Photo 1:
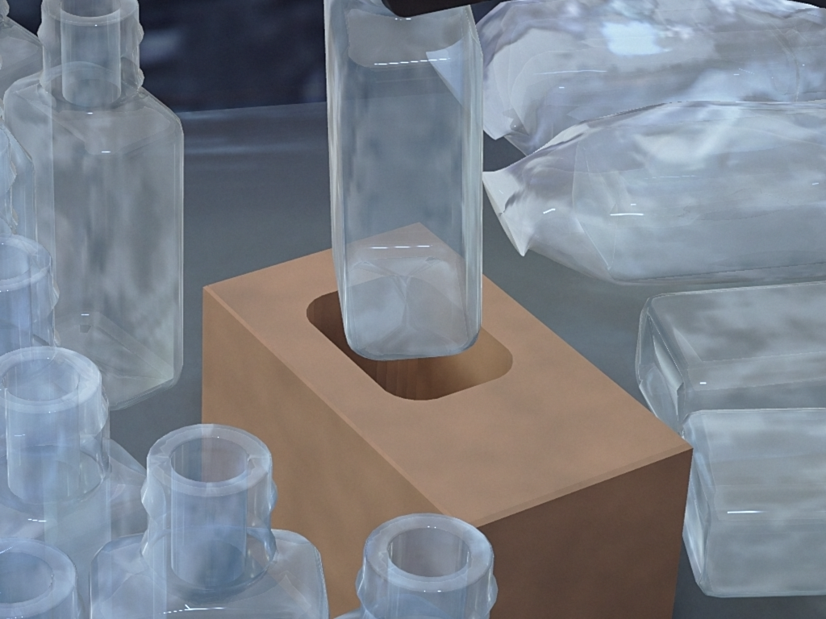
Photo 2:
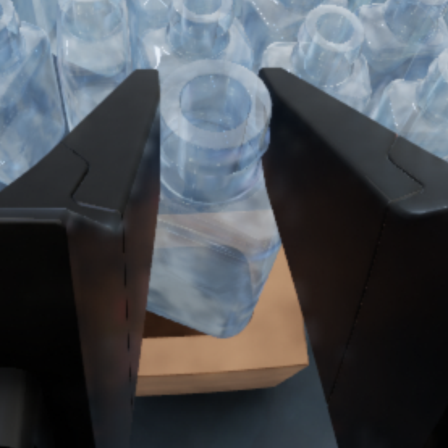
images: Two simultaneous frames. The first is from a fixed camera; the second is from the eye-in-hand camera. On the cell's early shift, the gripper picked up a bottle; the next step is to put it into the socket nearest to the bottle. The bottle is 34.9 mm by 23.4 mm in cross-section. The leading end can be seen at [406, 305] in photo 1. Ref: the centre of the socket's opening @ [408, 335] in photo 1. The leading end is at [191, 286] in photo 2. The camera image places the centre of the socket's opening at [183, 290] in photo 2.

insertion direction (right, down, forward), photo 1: [-0.05, 0.84, 0.54]
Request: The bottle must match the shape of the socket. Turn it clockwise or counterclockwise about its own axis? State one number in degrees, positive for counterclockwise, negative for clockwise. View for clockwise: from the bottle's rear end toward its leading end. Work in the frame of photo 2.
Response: 27
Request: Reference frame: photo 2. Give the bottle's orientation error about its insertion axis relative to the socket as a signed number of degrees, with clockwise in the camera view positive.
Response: 27°
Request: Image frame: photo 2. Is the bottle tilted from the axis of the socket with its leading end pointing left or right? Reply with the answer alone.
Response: right
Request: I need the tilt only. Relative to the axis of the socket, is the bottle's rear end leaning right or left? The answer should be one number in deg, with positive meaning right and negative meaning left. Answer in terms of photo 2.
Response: -2
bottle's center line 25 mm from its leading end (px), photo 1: [404, 186]
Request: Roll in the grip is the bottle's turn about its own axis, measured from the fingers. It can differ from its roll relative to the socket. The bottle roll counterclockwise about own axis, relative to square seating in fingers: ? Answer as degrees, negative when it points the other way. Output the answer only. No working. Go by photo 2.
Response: -25
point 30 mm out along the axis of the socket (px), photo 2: [192, 256]
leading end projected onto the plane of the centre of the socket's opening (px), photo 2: [189, 291]
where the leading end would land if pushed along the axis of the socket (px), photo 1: [404, 331]
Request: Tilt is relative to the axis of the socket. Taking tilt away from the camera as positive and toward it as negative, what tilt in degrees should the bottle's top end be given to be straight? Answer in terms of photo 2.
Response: -4°
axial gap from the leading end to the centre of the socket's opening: 5.2 mm
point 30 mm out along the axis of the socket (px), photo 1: [417, 187]
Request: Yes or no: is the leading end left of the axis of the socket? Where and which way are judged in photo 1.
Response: yes
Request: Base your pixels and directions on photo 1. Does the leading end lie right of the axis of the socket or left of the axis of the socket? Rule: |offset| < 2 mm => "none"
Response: none
